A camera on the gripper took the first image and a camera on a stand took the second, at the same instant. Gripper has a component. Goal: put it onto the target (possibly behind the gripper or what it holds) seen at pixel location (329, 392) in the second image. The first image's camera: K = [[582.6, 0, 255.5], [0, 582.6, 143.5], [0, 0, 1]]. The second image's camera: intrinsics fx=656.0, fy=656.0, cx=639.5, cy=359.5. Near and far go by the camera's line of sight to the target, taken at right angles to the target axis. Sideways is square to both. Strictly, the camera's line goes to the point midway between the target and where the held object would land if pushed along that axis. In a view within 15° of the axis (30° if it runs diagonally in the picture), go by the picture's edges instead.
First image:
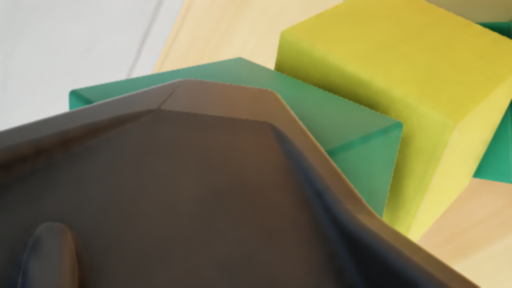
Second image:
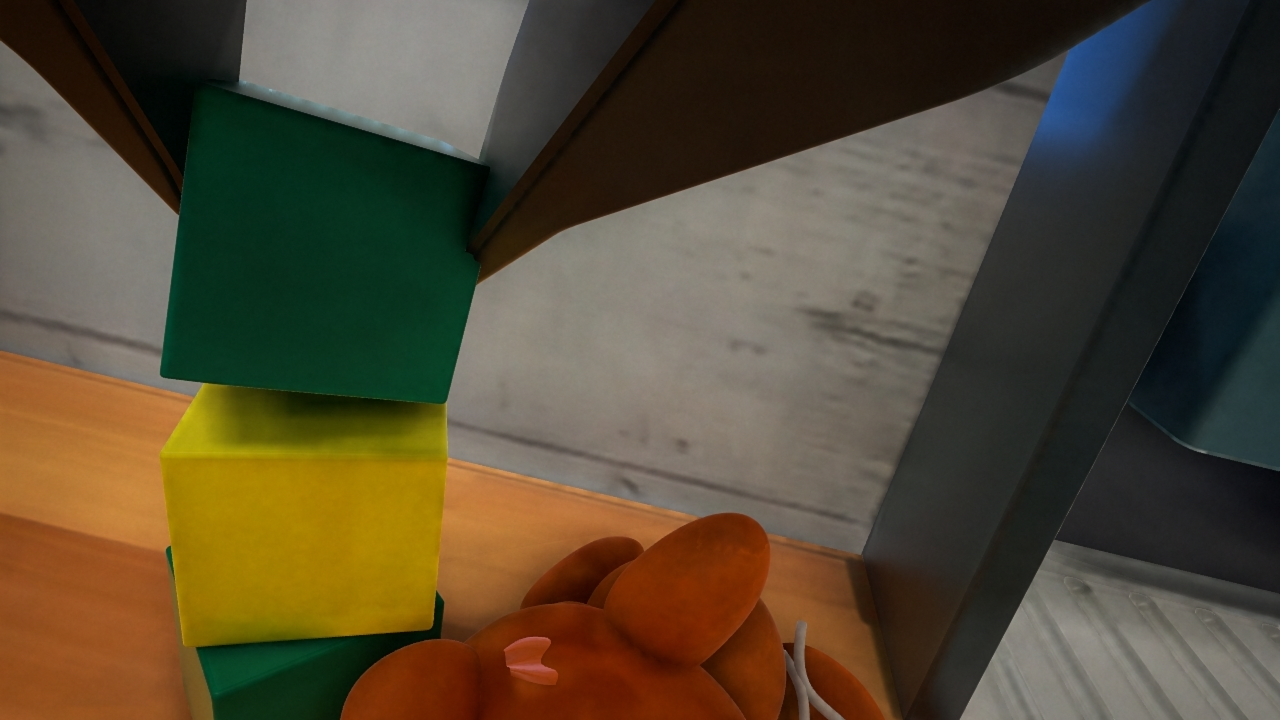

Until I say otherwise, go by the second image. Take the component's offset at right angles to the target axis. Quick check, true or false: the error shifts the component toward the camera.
False

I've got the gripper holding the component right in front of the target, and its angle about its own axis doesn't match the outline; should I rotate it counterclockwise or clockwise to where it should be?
Rotate it 11° clockwise.

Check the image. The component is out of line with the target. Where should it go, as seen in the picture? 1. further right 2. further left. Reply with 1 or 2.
1

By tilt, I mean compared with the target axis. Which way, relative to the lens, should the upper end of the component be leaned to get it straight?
Toward the lens

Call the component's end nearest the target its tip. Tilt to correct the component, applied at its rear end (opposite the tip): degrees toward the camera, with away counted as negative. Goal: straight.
5°

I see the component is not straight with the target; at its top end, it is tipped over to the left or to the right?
It is tipped to the right.

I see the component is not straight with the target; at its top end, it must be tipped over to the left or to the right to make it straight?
It must be tipped to the left.
